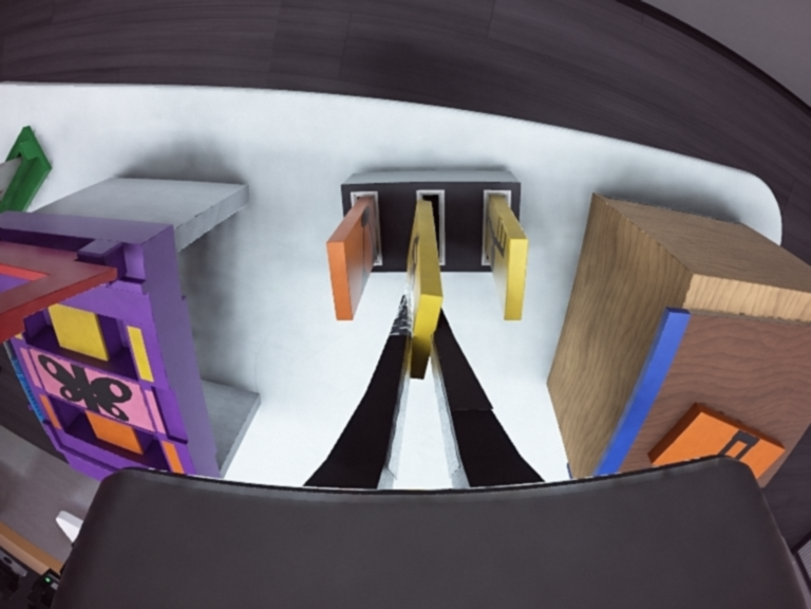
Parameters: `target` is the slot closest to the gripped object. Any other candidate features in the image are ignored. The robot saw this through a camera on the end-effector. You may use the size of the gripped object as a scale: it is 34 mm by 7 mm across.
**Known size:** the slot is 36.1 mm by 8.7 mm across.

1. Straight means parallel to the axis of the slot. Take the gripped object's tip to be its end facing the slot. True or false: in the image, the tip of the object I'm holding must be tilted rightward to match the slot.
True
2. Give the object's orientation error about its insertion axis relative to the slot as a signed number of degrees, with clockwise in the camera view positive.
11°
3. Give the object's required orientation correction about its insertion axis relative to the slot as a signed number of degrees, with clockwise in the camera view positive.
-11°
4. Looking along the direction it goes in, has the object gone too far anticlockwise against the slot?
No
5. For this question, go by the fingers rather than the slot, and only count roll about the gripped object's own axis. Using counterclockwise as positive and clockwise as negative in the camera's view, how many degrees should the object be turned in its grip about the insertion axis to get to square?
+10°
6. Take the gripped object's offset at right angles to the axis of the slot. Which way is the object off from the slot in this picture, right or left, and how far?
Left, 6.1 mm
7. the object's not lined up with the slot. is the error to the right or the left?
to the left
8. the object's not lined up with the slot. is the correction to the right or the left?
to the right
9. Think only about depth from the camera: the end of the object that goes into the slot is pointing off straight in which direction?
Toward the camera
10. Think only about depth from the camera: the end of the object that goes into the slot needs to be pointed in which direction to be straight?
Away from the camera
